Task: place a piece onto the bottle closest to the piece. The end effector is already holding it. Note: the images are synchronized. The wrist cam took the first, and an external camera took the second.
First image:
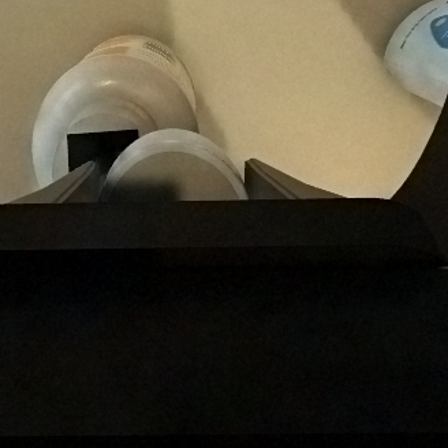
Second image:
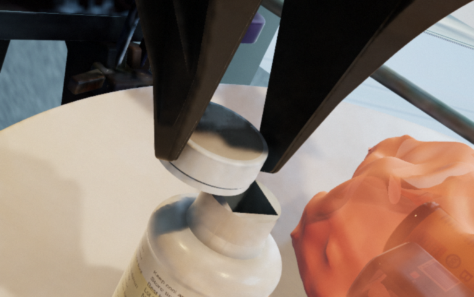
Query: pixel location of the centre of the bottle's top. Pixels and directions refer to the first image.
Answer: (104, 171)
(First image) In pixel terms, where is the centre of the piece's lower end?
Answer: (174, 205)
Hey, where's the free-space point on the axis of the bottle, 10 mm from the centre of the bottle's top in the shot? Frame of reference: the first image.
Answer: (99, 184)
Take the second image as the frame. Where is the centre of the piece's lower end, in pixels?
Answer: (203, 161)
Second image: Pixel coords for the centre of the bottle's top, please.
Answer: (244, 195)
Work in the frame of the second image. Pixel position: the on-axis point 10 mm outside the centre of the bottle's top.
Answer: (255, 174)
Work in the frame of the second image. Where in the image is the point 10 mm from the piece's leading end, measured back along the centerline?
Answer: (214, 139)
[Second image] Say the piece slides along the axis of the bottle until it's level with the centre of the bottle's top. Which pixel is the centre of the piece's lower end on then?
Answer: (193, 179)
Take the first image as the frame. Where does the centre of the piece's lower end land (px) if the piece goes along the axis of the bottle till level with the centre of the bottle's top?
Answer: (174, 193)
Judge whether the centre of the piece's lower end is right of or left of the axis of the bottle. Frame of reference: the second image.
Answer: Left
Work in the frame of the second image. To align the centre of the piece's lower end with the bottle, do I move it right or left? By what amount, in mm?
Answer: 19.4 mm right
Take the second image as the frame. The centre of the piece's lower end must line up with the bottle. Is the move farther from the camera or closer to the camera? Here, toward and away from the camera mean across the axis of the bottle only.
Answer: Farther
